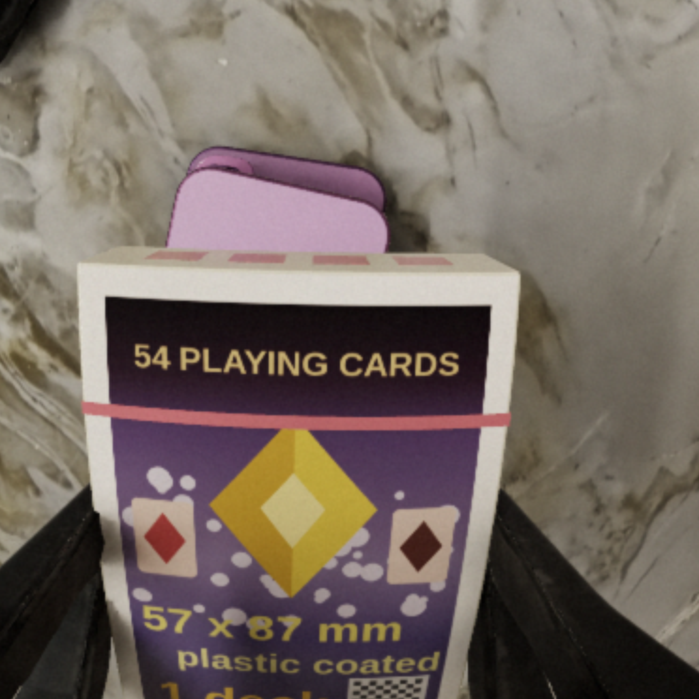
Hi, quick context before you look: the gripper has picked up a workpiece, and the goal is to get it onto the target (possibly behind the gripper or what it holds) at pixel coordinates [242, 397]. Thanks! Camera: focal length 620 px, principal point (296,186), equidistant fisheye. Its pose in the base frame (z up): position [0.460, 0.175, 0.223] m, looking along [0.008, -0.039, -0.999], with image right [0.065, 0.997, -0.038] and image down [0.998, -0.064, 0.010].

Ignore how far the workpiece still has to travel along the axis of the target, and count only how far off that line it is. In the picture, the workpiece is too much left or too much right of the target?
Too much right

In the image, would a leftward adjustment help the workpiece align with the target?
Yes
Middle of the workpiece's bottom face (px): (295,501)

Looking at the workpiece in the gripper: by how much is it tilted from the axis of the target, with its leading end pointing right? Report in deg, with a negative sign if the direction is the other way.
-1
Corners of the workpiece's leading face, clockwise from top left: (118,245), (484,253), (435,669), (149,660)
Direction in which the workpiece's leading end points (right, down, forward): [0.03, -0.02, 1.00]

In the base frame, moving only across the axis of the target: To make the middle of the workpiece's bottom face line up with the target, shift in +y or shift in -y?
-y
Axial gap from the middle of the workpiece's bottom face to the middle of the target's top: 99 mm

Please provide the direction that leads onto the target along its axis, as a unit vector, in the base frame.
[0.00, 0.00, -1.00]
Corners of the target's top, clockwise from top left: (181,157), (399,206), (299,587), (114,542)

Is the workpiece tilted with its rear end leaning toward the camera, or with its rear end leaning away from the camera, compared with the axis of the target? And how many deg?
1° away

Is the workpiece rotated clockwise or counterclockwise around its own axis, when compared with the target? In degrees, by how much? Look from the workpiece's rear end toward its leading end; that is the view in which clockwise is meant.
11° counterclockwise

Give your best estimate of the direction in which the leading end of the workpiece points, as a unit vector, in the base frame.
[-0.01, -0.01, -1.00]

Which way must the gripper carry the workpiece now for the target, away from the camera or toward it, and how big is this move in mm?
Away from the camera, 21 mm.

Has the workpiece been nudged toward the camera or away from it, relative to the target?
Toward it
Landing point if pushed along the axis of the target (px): (307,352)

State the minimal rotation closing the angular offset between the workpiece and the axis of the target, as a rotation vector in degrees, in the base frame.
[1, -1, 0]

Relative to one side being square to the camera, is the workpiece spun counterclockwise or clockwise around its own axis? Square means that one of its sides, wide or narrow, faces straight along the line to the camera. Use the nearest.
Counterclockwise
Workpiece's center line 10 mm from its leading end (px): (293,530)
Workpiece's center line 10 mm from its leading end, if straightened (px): (293,530)
